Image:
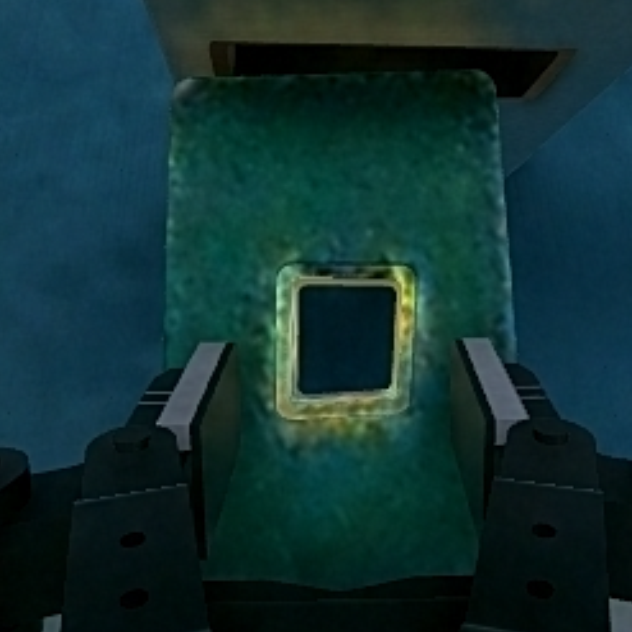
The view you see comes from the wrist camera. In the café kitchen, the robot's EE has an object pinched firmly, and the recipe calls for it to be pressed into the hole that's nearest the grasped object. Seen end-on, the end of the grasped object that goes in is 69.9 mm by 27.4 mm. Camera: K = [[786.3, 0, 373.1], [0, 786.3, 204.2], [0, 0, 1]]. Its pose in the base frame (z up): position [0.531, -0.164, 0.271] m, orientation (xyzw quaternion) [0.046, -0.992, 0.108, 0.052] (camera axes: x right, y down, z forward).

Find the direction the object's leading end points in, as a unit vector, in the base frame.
[0.12, -0.99, 0.05]
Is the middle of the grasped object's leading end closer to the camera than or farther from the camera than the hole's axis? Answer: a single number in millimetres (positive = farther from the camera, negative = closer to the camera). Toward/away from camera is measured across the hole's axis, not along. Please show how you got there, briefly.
Leading end at x=336, y=89, hole at x=388, y=74
Gap along the axis ≈ 4.2 mm
Pushed straight in, it lands at x=335, y=71
Its miss has a component of 3.5 px closer to the camera
Scale that way ≈ 1.61 px/mm
Offset = 3.5 / 1.61 = 2.2 mm
Answer: -2.2
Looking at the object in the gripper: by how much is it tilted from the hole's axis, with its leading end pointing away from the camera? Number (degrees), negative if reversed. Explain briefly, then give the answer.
If it were straight, the object would be seen about 70° from end-on
It's seen about 73° from end-on
Its rear end leans 73 - 70 = 3° farther from the camera, so its leading end points closer to the camera
Answer: -3
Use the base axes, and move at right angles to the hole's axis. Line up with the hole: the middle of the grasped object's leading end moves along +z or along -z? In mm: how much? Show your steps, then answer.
Move right ≈ 12.2 mm, along [-0.99, -0.11, 0.11]
Move farther from the camera ≈ 2.2 mm, along [-0.11, -0.01, -0.99]
z: 12.2 × 0.11 + 2.2 × -0.99 = -0.8 mm
Answer: 0.8 mm -z
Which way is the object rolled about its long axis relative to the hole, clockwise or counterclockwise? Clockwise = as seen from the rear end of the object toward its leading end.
counterclockwise
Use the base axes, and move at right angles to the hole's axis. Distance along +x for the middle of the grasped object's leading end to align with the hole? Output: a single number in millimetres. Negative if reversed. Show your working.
Move right ≈ 12.2 mm, along [-0.99, -0.11, 0.11]
Move farther from the camera ≈ 2.2 mm, along [-0.11, -0.01, -0.99]
x: 12.2 × -0.99 + 2.2 × -0.11 = -12.3 mm
Answer: -12.3
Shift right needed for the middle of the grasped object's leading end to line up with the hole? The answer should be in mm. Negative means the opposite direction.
+12.2
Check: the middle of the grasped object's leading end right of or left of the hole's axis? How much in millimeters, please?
12.2 mm left
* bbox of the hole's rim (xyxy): [225, 44, 561, 98]
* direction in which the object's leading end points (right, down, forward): [-0.03, -0.99, 0.16]
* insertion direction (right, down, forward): [-0.03, -0.98, 0.21]
